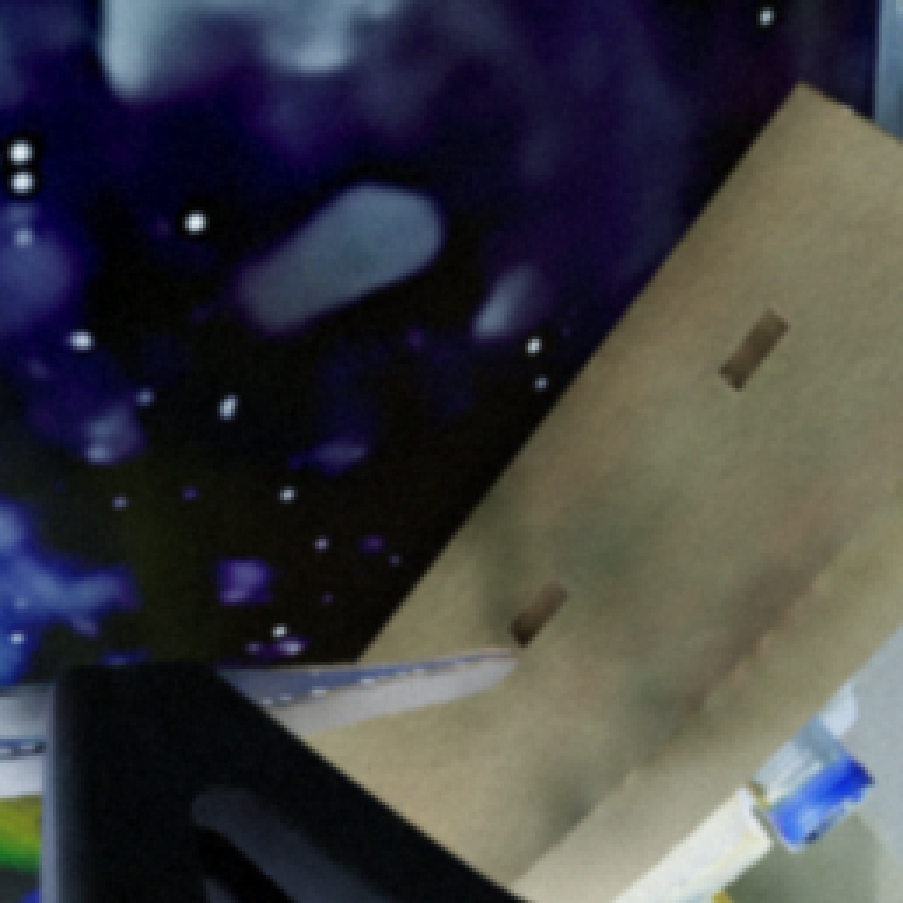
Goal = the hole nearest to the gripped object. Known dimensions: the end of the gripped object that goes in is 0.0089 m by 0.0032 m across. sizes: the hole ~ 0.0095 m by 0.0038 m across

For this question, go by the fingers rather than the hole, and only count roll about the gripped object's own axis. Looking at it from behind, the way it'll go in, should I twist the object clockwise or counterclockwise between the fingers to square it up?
counterclockwise
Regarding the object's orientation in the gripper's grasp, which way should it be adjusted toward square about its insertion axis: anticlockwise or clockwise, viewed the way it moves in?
Anticlockwise
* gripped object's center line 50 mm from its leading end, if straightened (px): (135, 637)
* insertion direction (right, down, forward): [0.68, 0.21, 0.71]
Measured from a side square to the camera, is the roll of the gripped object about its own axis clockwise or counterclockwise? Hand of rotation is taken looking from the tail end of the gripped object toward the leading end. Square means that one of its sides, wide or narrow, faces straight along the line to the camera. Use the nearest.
counterclockwise
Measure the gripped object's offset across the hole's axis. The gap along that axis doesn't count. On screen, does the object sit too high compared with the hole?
No
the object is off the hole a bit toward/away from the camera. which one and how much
away, 3 mm
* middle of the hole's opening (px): (538, 612)
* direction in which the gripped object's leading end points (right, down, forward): [0.67, 0.06, 0.74]
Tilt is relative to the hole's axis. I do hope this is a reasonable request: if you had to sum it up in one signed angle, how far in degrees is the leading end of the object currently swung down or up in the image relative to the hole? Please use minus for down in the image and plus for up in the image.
+9°
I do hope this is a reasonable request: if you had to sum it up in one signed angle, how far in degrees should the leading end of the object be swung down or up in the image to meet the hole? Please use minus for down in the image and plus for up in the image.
-9°
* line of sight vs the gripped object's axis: 40 deg
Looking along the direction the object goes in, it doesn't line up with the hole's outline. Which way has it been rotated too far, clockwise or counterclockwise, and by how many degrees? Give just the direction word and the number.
clockwise 8
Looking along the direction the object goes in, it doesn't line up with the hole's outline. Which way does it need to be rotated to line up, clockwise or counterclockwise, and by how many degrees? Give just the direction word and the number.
counterclockwise 8
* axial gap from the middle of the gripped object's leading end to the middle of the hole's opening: 3 mm
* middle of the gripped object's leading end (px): (500, 668)
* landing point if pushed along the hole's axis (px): (513, 668)
